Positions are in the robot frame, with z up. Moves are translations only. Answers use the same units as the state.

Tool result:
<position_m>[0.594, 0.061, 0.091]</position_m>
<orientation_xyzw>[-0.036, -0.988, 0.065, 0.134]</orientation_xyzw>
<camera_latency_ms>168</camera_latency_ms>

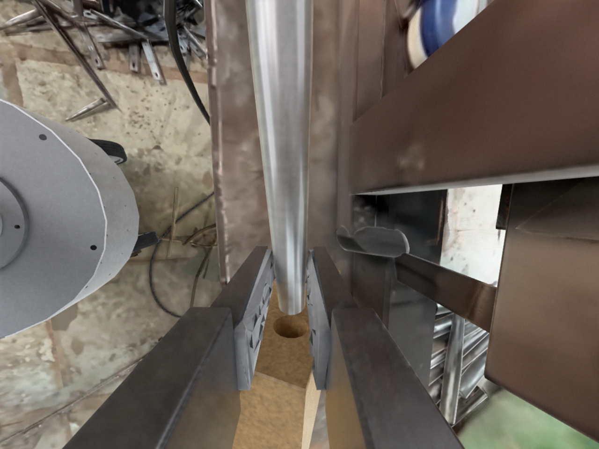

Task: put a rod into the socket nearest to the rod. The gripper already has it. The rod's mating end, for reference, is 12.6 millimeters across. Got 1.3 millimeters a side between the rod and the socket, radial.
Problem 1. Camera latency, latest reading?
168 ms
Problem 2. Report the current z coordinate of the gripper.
0.091
